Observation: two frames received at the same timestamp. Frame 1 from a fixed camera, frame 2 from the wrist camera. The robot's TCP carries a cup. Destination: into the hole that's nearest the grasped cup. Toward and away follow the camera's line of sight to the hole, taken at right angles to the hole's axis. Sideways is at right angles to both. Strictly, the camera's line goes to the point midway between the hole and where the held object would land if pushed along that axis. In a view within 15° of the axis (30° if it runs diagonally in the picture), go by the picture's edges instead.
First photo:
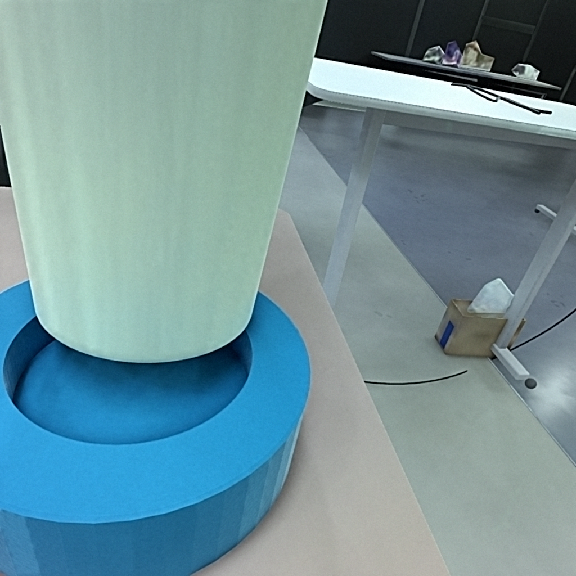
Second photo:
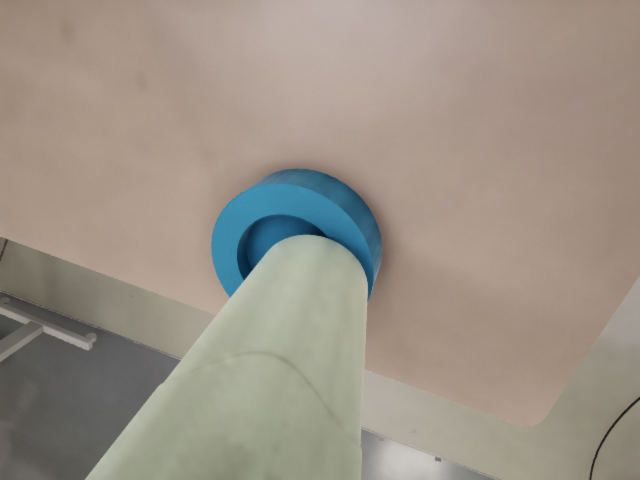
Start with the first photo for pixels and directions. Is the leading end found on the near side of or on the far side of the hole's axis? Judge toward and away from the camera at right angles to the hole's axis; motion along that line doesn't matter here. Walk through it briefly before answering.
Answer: The first photo: leading end at (151, 304), hole at (137, 347)
The second photo: leading end at (312, 282), hole at (288, 266)
Let g be the gap along the axis, d the offset away from the first photo's camera, and s the offset to the right in the first photo
s ≈ 4.3 mm
In the first photo it looks 13.7 mm out along the axis: 0.75 g + 0.66 d - 0.01 s = 13.7
In the second photo it looks 17.5 mm across the axis (right is positive): 0.9 d + 0.45 s = 17.5
Solving: g = 3.1 mm, d = 17.3 mm
Answer: far side
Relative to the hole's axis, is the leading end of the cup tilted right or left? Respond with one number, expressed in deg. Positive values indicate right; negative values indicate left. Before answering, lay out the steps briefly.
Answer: Leading end at (151, 304)
50 mm back along its center line: (156, 150)
If it were straight, that would be at (150, 155)
The difference has a component of 6.7 px right
At about 3.8 px/mm, that's 6.7 / 3.8 = 1.8 mm
Its tail end leans asin(1.8 / 50) = 2° that way, so its leading end points left
Answer: -2
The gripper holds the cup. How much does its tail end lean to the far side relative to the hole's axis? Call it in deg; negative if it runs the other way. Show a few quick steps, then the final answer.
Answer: If it were straight, the cup would be seen about 54° from end-on
It's seen about 60° from end-on
Its tail end leans 60 - 54 = 6° to the far side, so its leading end points to the near side
Answer: 6
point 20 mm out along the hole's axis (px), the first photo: (136, 292)
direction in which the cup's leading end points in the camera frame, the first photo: [-0.17, 0.88, 0.44]
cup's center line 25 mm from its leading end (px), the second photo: (303, 306)
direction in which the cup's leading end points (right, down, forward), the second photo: [0.19, -0.46, 0.87]
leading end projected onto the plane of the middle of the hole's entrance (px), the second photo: (314, 279)
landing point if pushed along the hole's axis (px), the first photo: (151, 311)
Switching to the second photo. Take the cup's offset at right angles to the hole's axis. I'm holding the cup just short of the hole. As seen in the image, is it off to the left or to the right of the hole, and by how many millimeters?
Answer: To the right, 17.7 mm
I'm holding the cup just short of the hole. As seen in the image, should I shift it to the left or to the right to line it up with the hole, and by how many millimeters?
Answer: To the left, 17.7 mm
